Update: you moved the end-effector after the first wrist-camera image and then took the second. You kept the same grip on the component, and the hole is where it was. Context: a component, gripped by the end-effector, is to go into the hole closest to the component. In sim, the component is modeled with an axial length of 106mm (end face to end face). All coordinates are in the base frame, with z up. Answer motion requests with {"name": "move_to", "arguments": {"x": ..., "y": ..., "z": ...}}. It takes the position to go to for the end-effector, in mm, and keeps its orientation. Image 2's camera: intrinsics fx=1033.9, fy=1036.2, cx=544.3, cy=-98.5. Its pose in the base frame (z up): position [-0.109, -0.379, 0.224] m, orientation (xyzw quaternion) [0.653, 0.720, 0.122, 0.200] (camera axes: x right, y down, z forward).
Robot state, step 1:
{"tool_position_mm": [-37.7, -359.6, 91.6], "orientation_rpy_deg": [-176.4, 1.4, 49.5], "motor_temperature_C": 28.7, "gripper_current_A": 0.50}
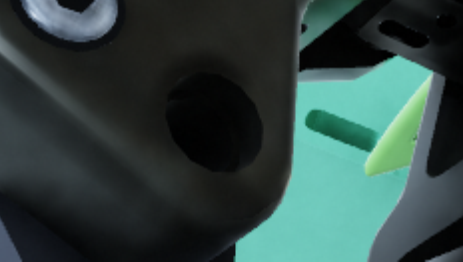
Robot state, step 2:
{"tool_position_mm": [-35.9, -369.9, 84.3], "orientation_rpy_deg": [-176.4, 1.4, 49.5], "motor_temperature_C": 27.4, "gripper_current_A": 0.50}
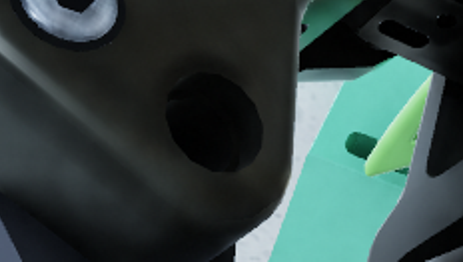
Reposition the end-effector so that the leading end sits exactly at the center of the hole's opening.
{"name": "move_to", "arguments": {"x": -29.9, "y": -370.0, "z": 73.8}}

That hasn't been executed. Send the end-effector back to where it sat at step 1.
{"name": "move_to", "arguments": {"x": -37.7, "y": -359.6, "z": 91.6}}
